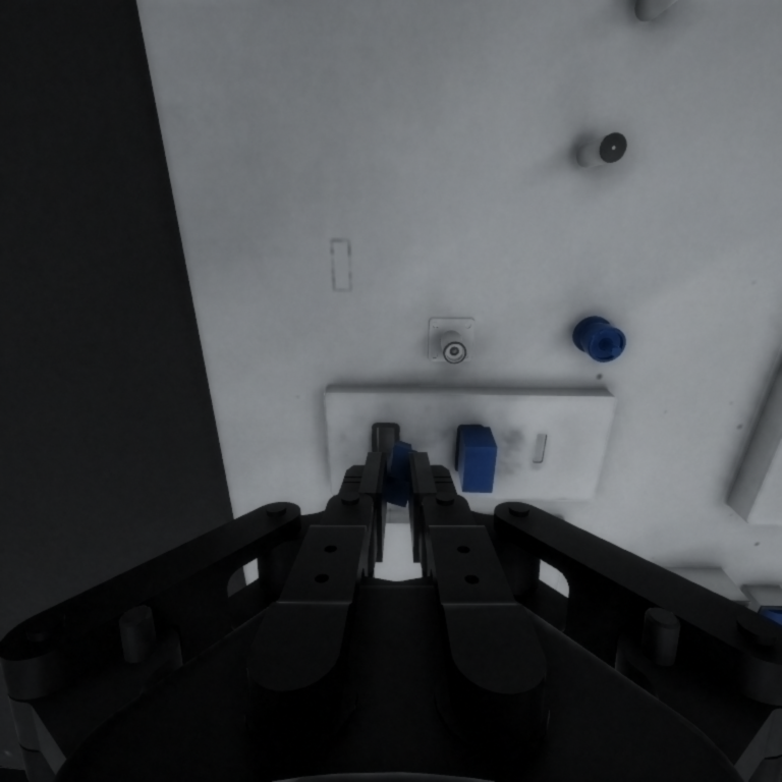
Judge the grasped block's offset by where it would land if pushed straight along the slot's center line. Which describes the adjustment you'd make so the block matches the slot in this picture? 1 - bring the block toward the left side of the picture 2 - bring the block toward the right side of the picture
1
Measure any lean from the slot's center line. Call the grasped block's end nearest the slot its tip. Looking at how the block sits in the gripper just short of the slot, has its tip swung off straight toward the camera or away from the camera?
Its tip has swung 10° away from the camera.
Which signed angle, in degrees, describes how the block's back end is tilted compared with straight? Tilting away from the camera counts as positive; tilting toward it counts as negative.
-10°
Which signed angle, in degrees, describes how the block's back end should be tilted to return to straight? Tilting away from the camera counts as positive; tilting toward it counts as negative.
+10°
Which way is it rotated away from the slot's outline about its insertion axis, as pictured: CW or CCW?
CW
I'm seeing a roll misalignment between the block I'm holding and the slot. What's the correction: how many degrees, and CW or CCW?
17° CCW
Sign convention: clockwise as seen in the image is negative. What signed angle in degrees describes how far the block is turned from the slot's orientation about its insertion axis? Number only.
-17
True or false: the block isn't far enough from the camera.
False
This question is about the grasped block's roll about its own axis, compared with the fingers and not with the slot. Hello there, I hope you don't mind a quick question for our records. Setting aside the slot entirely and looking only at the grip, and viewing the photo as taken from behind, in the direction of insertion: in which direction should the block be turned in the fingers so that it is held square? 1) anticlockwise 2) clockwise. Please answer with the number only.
1
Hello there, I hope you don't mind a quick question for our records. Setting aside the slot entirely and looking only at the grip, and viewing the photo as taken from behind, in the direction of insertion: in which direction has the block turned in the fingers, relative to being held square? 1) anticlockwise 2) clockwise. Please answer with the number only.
2
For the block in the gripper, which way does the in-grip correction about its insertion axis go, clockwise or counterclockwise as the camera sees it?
counterclockwise
